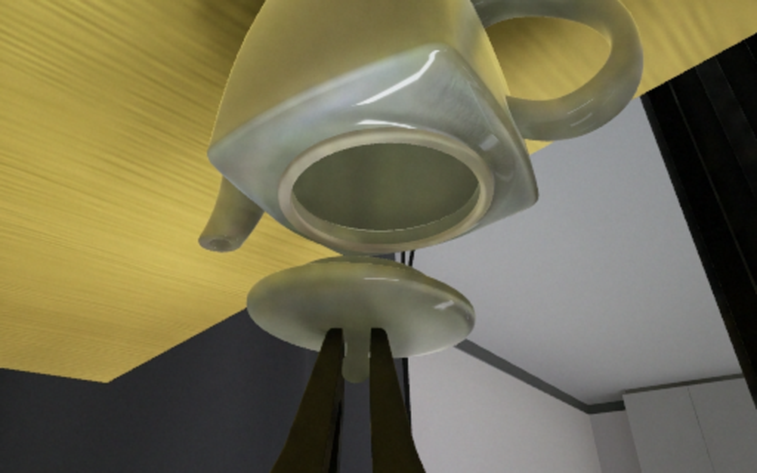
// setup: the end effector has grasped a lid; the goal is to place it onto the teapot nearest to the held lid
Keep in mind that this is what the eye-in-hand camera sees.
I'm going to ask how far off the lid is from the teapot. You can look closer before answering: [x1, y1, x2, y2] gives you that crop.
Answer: [150, 63, 560, 473]
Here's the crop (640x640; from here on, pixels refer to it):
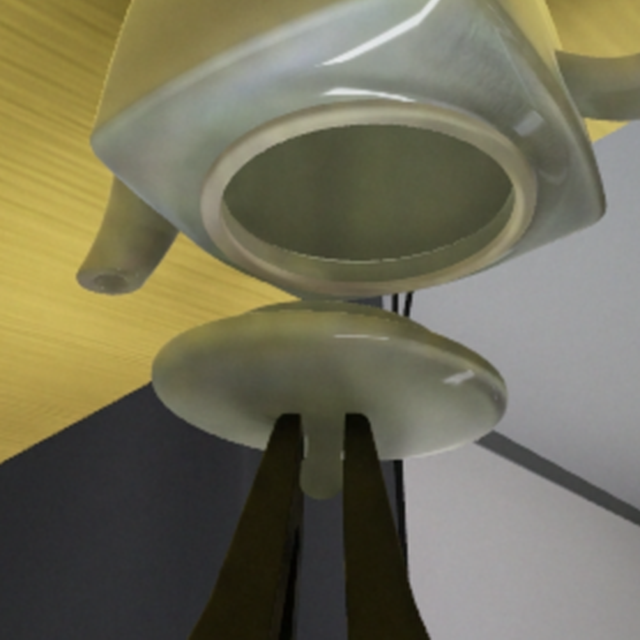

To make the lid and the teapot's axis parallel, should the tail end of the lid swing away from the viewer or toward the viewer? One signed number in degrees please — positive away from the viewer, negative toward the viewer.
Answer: 1

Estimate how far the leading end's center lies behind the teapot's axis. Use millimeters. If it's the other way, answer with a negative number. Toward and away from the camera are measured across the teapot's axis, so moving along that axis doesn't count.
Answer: 26

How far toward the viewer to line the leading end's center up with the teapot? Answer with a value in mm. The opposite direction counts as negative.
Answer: 26

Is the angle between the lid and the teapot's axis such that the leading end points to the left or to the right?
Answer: right

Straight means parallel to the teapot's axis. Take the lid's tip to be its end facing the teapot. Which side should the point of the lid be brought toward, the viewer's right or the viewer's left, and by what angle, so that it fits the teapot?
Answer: The viewer's left, 5°

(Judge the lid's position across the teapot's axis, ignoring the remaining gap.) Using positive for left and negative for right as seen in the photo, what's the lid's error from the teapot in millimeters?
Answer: +6 mm

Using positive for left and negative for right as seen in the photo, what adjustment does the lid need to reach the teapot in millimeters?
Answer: -6 mm
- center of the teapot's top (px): [368, 220]
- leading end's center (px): [333, 353]
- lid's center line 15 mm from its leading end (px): [325, 440]
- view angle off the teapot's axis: 57°
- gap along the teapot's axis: 9 mm
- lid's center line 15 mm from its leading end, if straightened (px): [334, 441]
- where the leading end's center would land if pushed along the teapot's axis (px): [332, 304]
